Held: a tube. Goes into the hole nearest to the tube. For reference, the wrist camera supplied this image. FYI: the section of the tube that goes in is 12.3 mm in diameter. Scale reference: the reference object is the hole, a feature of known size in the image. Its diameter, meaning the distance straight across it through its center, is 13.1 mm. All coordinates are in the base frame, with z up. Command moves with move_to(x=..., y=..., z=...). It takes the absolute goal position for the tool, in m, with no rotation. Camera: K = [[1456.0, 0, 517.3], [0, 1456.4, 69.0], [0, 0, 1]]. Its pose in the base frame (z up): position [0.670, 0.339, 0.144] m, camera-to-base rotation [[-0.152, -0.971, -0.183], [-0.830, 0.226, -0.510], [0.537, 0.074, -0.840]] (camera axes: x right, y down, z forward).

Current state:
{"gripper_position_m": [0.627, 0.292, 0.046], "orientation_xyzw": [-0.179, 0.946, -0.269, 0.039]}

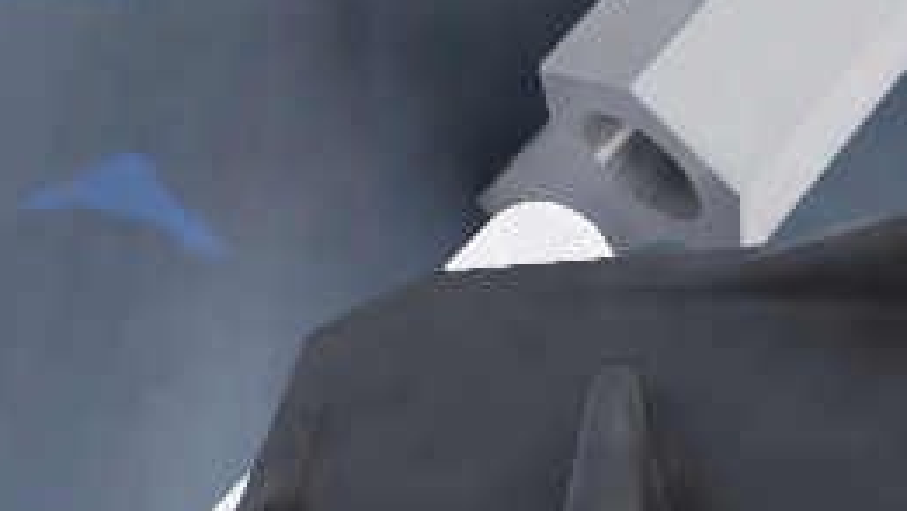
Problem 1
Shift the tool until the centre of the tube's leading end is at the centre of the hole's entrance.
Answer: move_to(x=0.631, y=0.284, z=0.045)
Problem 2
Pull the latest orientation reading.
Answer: [-0.179, 0.946, -0.269, 0.039]
